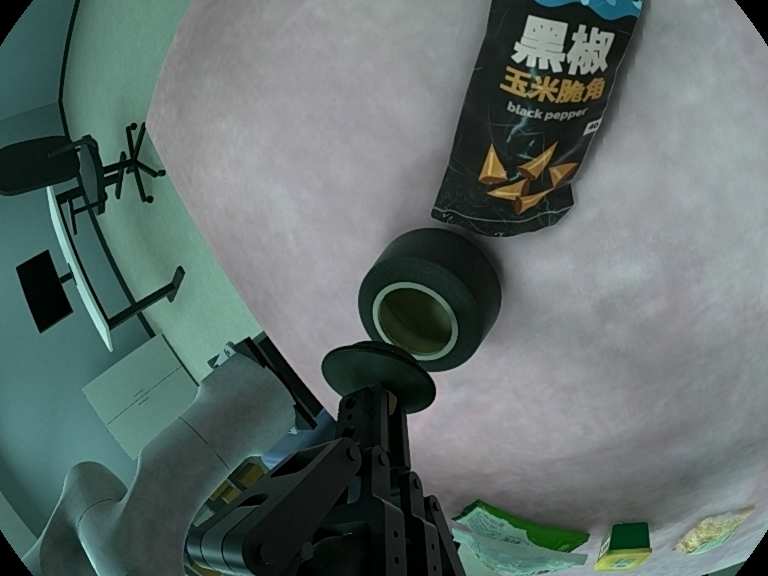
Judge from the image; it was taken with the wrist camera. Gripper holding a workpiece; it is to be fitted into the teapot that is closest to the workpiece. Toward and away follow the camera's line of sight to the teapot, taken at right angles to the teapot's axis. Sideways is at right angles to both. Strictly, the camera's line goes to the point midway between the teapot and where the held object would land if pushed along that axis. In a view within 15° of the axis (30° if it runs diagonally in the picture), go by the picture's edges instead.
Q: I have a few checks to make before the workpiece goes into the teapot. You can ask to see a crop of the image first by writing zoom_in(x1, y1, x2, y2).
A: zoom_in(310, 210, 520, 420)
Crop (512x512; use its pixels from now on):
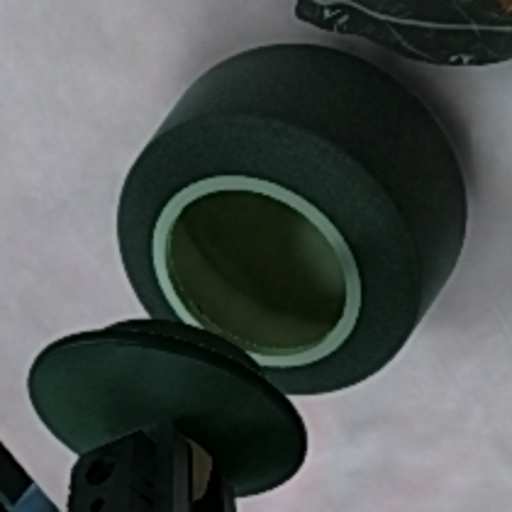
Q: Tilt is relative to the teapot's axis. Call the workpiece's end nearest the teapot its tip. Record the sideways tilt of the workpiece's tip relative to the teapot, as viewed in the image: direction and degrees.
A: Left, 15.4°
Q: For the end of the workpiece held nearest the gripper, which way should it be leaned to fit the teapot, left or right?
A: left
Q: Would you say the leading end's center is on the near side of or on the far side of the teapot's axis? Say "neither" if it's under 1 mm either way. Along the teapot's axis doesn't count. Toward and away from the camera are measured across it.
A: neither
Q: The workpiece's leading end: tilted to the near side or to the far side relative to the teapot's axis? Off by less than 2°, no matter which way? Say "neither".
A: near side
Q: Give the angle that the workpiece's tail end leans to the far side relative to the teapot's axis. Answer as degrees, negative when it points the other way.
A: 5.8
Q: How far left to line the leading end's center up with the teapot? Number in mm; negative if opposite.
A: 0.1
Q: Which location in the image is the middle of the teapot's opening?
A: (251, 278)
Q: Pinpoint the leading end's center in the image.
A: (178, 380)
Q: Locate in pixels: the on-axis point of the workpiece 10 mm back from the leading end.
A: (166, 418)
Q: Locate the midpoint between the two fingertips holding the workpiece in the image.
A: (158, 493)
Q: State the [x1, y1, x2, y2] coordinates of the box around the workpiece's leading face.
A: [86, 317, 273, 433]
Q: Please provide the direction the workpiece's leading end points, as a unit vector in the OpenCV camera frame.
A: [0.25, -0.64, 0.73]
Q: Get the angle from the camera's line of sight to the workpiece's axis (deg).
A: 57.0
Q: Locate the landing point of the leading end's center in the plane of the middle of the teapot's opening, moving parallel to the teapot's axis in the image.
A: (251, 278)
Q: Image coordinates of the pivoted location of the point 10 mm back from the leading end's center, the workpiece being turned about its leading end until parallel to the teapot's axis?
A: (156, 409)
